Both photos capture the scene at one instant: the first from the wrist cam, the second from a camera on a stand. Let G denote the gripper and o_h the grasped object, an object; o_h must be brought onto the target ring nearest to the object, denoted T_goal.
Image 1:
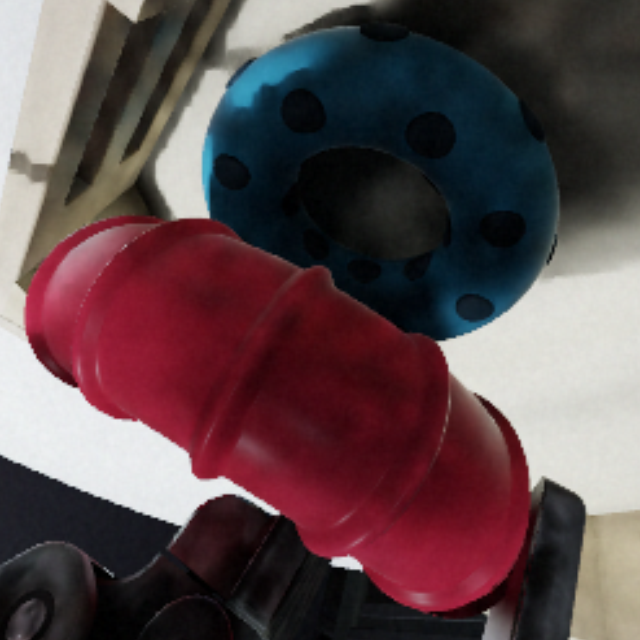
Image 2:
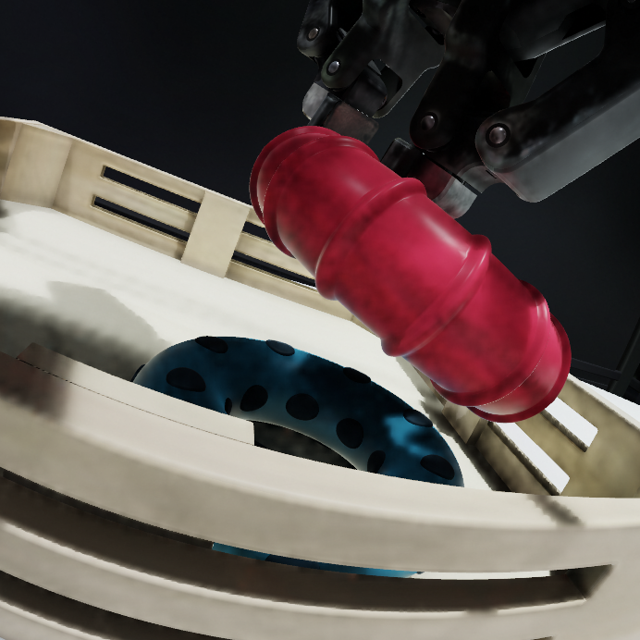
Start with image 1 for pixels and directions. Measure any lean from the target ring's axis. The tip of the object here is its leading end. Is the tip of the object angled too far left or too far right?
Too far right
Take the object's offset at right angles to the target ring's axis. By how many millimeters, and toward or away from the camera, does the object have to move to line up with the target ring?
5.3 mm toward the camera.
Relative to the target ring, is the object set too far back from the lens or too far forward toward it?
Too far back from the lens, 5.3 mm.
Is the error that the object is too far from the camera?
Yes
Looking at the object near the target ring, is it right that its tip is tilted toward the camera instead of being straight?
Yes
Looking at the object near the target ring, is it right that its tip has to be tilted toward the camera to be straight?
No
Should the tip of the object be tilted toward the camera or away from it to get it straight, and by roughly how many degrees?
Away from the camera, 17°
